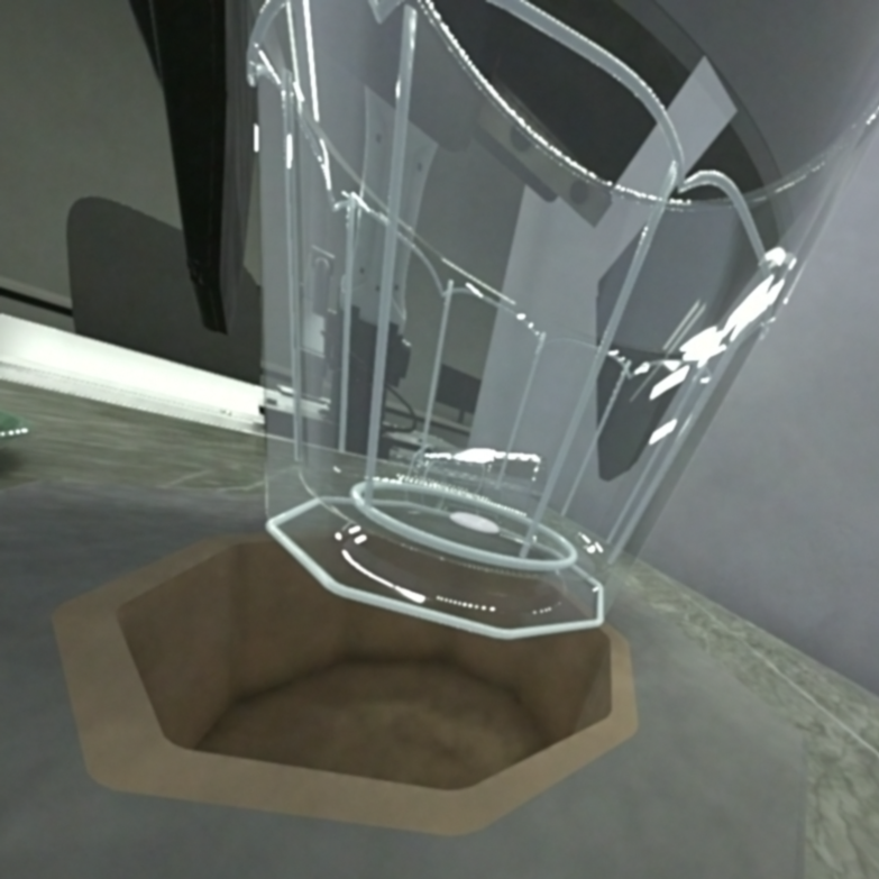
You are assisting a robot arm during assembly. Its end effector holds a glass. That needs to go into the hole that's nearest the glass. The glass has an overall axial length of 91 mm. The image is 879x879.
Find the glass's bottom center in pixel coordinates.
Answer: (465, 558)

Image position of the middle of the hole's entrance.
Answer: (431, 609)

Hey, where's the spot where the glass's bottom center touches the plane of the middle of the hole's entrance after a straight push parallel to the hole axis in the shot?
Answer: (458, 585)

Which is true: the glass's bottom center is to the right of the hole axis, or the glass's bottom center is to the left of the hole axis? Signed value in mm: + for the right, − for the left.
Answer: 4.0

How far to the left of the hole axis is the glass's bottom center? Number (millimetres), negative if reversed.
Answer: -4.0

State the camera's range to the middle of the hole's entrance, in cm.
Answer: 7.1 cm

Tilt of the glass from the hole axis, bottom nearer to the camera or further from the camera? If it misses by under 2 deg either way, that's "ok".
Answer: ok

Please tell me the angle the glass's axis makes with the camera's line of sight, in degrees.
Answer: 71.3 deg

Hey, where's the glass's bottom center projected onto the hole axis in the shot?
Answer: (438, 577)

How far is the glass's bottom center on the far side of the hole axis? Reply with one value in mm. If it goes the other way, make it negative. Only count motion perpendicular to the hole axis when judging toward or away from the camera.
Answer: 12.4

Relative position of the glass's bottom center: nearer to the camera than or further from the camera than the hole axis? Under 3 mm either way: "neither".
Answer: Further

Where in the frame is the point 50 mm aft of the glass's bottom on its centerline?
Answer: (540, 293)

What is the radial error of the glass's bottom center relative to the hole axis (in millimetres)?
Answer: 13.0 mm
